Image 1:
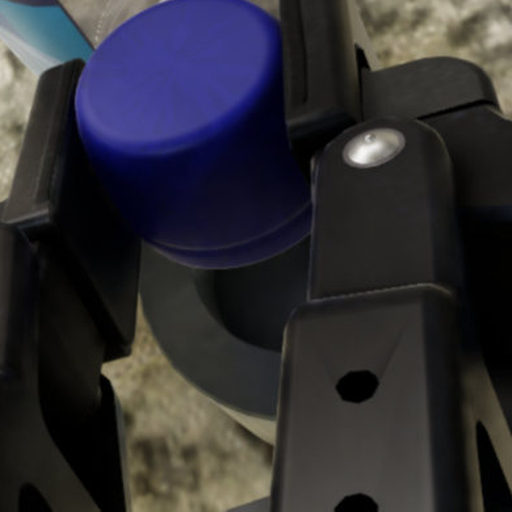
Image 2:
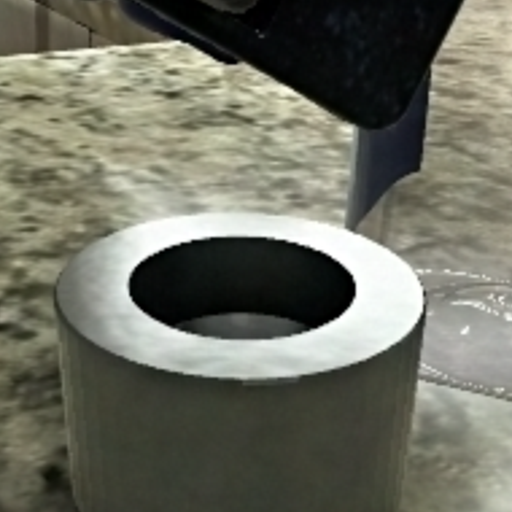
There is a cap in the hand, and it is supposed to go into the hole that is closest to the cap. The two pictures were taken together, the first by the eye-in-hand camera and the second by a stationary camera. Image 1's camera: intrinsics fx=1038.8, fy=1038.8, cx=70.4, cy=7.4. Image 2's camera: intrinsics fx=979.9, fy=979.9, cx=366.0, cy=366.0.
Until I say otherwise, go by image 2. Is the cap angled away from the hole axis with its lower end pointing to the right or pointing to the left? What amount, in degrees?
left, 14°
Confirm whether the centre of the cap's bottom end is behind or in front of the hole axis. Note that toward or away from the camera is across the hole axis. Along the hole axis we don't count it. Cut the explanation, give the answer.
in front
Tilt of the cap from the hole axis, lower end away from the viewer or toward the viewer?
toward
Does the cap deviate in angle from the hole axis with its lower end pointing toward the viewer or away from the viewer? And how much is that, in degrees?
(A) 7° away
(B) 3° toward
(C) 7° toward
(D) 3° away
C
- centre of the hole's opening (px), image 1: (288, 247)
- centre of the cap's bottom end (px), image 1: (238, 176)
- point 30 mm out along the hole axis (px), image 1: (238, 173)
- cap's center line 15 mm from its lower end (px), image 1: (200, 102)
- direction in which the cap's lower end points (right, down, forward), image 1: [0.41, 0.71, 0.58]
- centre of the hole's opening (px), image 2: (244, 283)
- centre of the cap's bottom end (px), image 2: (237, 49)
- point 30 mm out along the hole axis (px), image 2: (247, 68)
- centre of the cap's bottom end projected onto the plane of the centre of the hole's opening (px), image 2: (235, 286)
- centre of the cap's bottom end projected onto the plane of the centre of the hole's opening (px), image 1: (293, 257)
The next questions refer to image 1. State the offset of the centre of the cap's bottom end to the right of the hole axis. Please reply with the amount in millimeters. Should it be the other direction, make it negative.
0.6
